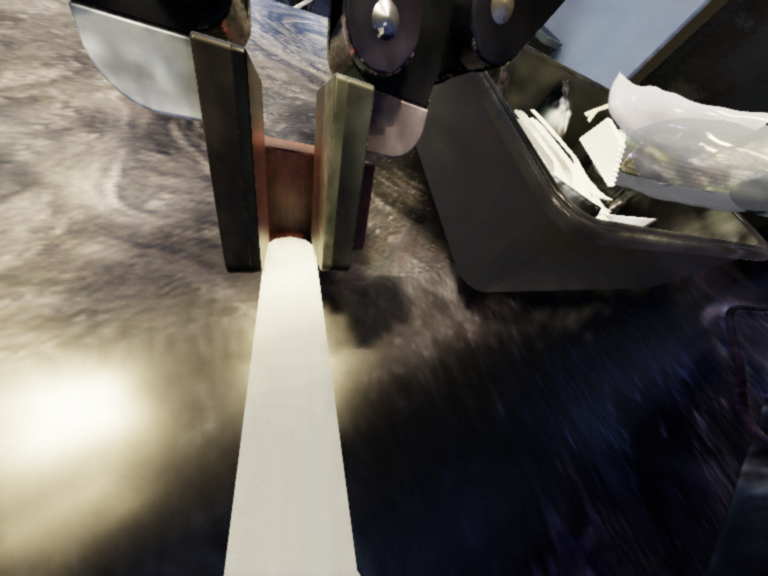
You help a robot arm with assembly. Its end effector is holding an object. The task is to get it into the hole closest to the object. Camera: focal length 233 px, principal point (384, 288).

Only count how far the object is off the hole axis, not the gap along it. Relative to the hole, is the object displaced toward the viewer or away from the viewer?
Toward the viewer

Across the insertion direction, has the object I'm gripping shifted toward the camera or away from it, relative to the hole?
It has shifted toward the camera.

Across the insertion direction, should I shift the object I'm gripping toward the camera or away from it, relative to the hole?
I should shift it away from the camera.

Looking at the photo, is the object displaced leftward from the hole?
No

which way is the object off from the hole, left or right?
right

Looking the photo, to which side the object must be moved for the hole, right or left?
Left
